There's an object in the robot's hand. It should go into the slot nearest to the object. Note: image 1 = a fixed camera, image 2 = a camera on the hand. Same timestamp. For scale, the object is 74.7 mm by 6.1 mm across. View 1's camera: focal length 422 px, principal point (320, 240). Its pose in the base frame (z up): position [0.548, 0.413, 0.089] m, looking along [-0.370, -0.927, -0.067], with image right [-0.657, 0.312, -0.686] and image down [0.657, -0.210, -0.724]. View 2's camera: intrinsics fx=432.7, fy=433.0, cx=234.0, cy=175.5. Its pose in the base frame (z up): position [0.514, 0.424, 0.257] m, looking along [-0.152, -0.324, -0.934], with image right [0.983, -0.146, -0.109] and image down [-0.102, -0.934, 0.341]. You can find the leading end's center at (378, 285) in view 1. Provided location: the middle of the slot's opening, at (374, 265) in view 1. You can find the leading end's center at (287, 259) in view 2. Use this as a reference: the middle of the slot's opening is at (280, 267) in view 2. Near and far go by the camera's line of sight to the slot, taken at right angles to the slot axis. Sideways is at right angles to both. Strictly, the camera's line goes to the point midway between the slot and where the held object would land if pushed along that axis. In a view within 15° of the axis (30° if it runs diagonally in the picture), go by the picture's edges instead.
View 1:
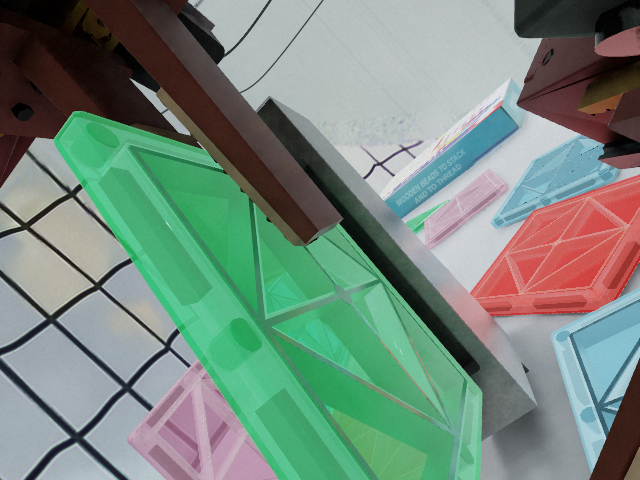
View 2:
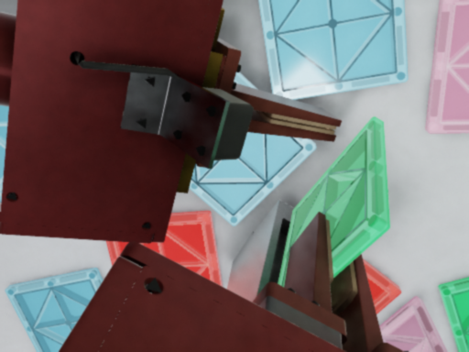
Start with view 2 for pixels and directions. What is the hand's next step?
Swing the object's tail end 4 degrees away from the viewer, pivoting on its leading end. Shift the object 5.2 mm toward the viewer. Then push it straight in.
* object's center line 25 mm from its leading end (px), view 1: (351, 296)
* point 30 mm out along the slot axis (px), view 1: (346, 281)
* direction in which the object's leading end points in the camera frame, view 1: [0.37, 0.00, 0.93]
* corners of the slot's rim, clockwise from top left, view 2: (282, 217), (295, 224), (276, 334), (259, 325)
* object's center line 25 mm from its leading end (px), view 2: (314, 232)
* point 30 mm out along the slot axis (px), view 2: (312, 231)
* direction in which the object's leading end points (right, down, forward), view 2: [-0.43, 0.65, 0.62]
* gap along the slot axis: 3.0 mm
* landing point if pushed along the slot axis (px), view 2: (284, 263)
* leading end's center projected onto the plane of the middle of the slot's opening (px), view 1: (380, 283)
